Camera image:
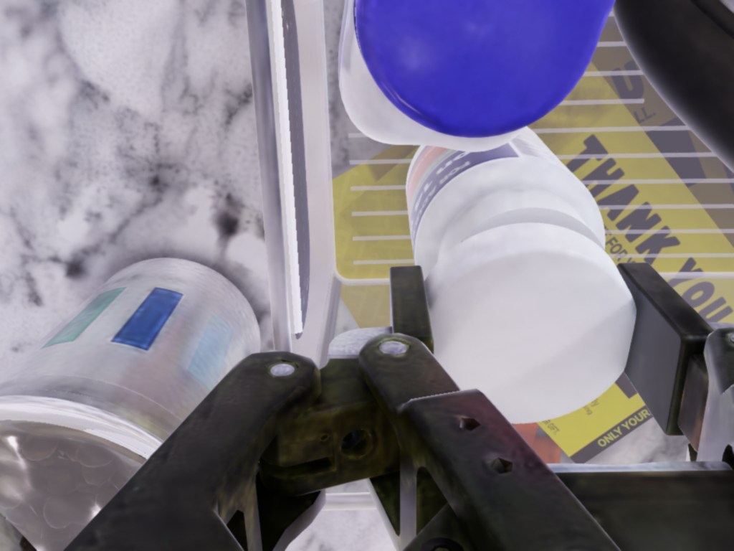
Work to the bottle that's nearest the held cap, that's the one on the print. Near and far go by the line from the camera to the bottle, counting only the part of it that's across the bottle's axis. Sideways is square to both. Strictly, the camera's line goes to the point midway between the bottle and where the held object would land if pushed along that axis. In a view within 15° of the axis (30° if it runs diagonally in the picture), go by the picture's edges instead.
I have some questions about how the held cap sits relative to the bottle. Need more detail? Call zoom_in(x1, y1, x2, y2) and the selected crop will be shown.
zoom_in(330, 150, 660, 480)
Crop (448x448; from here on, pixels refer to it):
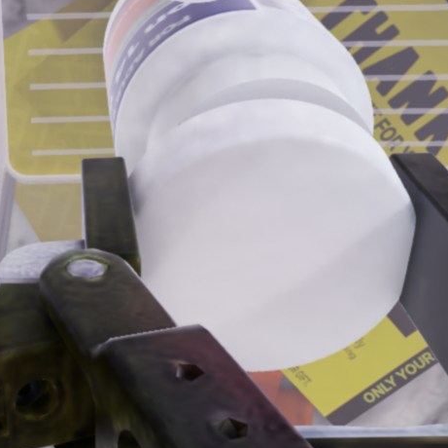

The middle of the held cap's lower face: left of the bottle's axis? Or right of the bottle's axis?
Left

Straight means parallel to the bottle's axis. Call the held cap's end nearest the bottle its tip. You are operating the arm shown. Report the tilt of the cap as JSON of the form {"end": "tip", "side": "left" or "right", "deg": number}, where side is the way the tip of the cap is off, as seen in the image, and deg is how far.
{"end": "tip", "side": "right", "deg": 3}

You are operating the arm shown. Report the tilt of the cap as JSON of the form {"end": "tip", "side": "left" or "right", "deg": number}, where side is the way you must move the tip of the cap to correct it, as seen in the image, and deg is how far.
{"end": "tip", "side": "left", "deg": 3}

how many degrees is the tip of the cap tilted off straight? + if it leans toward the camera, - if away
+7°

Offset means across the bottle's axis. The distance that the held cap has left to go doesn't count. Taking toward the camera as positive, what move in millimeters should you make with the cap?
-2.6 mm
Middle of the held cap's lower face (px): (256,223)
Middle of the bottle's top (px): (267,186)
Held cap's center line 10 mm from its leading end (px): (266,259)
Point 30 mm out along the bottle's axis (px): (303,268)
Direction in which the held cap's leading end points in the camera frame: [0.01, -0.53, 0.85]
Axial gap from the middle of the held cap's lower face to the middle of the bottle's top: 16.1 mm
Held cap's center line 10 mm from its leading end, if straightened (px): (267,252)
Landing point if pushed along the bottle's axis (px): (240,183)
